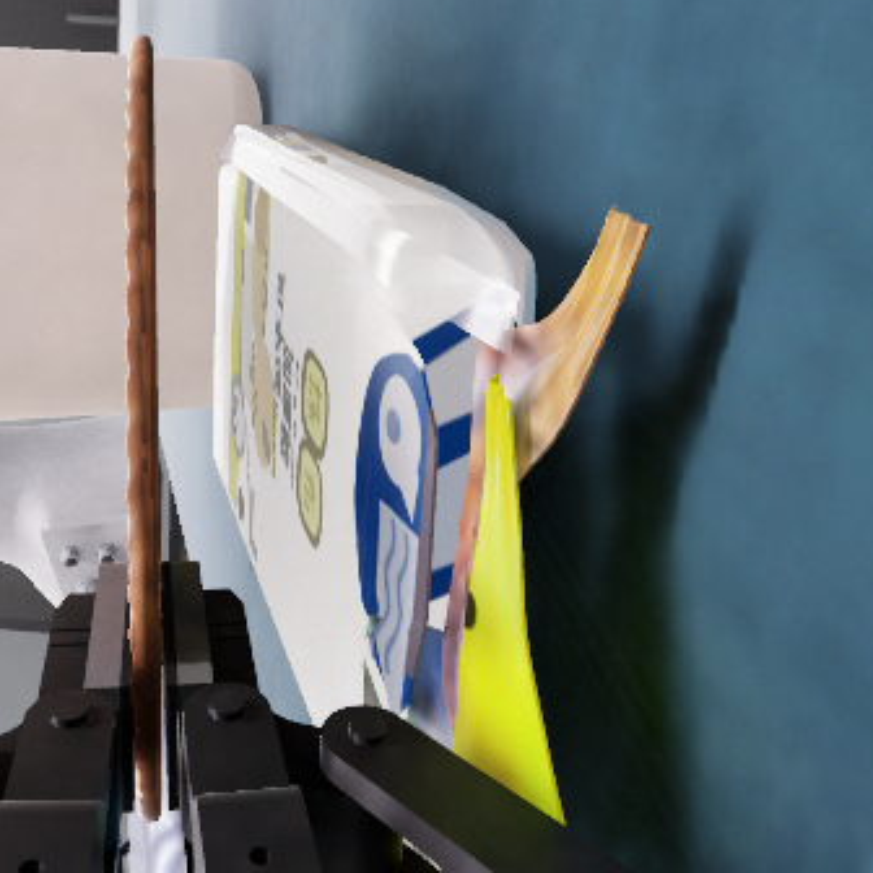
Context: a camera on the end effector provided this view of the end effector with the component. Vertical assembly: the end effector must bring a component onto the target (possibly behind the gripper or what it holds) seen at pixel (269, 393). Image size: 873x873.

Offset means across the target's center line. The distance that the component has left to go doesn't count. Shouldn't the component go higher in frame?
Yes
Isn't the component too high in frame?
No
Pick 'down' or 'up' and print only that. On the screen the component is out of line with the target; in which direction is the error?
down
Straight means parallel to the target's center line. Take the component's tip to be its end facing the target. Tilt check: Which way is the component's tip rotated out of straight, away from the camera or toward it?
The tip is rotated 5.5° toward the camera.
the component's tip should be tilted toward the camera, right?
no
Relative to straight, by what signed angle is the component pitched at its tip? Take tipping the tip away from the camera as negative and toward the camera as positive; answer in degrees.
+5.5°
